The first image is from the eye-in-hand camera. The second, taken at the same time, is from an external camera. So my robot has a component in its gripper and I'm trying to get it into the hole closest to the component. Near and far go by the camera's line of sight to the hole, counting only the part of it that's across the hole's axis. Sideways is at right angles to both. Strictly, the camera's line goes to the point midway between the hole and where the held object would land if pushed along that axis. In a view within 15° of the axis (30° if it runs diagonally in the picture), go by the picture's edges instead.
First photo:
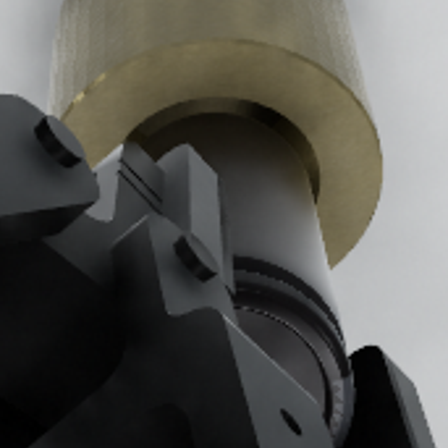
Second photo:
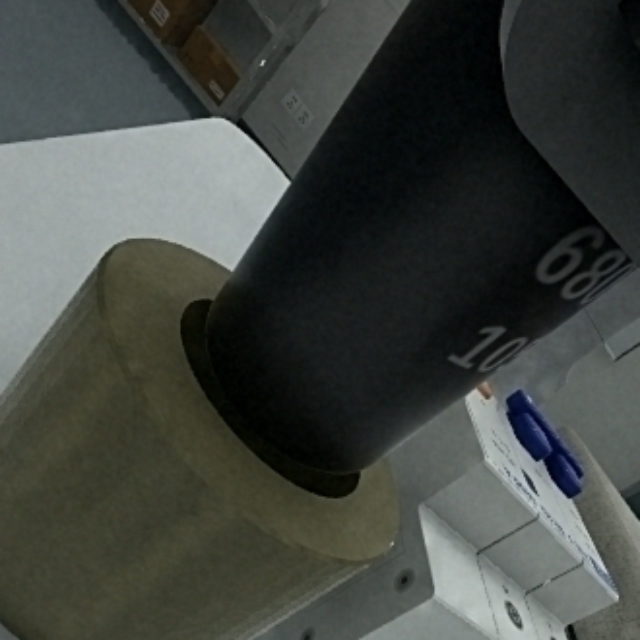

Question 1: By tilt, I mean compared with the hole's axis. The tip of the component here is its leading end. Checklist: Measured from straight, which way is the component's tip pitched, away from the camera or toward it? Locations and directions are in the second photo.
The tip is pitched 16° away from the camera.
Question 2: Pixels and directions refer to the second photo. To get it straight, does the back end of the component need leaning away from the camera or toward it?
Away from the camera
